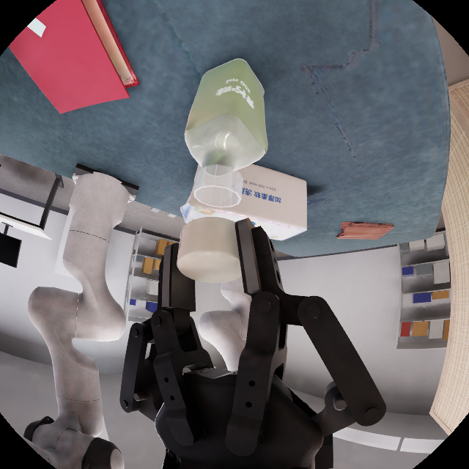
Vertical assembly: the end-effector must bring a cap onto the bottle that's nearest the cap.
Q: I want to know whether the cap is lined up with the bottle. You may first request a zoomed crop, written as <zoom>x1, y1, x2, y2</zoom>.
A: <zoom>140, 160, 300, 320</zoom>
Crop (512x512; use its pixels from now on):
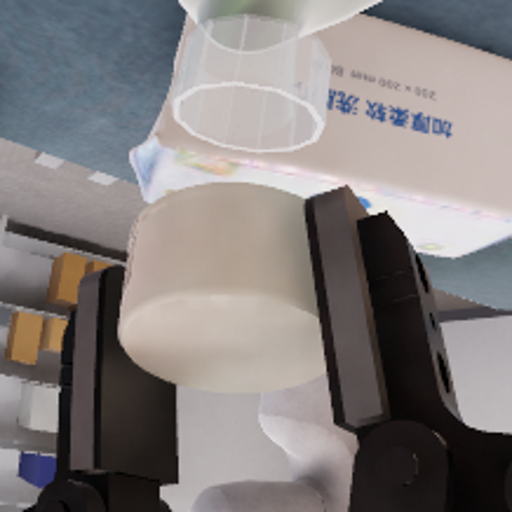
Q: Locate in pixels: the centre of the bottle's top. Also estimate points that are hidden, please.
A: (247, 120)
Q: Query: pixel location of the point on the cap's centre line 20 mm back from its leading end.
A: (231, 351)
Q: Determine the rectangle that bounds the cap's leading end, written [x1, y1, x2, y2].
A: [129, 181, 343, 306]
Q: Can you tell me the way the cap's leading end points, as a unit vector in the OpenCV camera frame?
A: [-0.02, -0.80, 0.59]
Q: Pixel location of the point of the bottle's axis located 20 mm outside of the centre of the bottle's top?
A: (234, 209)
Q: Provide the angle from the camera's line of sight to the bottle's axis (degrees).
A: 64 degrees
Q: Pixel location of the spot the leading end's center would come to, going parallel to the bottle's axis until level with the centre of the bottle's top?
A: (257, 97)
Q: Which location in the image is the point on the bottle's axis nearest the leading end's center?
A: (226, 265)
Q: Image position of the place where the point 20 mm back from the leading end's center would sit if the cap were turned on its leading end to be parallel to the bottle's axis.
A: (222, 362)
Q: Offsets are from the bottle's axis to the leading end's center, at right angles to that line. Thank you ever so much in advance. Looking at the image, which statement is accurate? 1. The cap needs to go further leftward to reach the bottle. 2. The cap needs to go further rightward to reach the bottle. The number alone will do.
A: 1
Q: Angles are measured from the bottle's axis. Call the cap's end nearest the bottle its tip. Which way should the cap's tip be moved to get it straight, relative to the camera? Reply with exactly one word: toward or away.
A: toward
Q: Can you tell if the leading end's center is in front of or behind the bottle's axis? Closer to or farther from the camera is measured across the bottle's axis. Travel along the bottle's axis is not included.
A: In front
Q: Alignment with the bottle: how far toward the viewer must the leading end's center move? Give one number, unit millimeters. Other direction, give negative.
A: -11.1
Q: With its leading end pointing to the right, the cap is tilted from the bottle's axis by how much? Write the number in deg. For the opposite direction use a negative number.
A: -4
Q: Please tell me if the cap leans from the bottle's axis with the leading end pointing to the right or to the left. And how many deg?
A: Left, 4 degrees
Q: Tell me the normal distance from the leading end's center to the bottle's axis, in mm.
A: 11.2 mm
